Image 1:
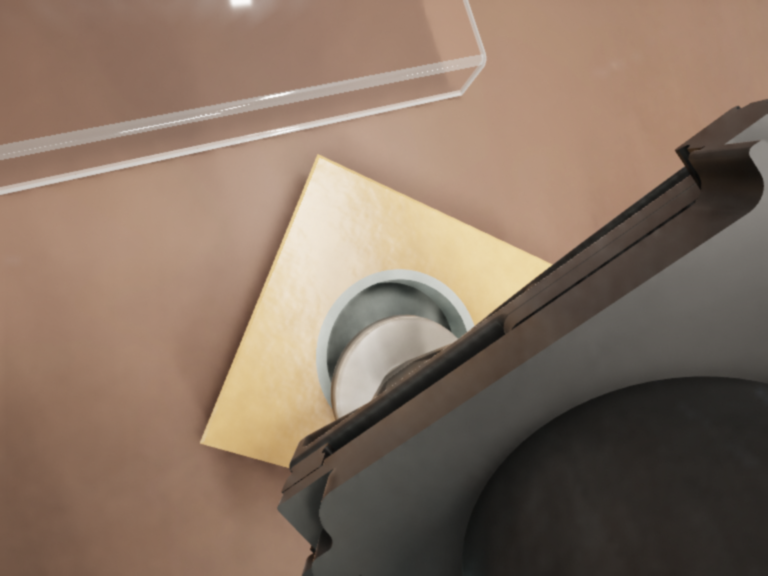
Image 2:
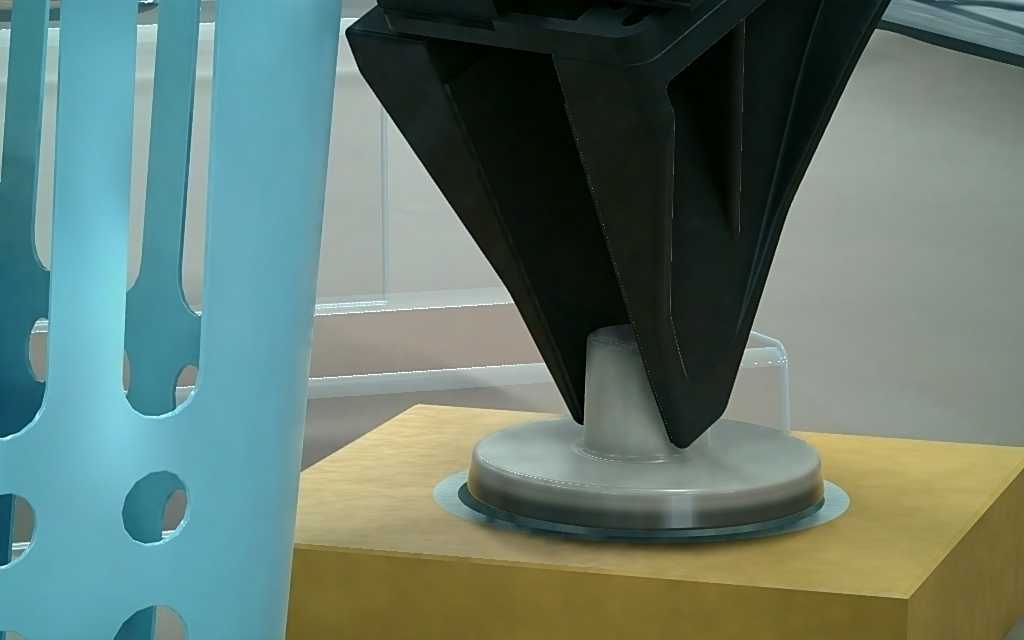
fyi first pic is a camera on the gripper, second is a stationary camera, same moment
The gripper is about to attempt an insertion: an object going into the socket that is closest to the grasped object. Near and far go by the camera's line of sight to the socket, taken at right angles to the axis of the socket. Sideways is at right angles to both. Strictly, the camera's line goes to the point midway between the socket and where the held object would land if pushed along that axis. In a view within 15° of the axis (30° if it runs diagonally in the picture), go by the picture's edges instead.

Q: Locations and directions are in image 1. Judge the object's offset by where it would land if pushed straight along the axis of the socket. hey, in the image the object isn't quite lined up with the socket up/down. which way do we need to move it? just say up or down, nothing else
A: up
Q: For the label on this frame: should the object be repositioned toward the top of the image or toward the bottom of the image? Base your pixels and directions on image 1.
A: Top
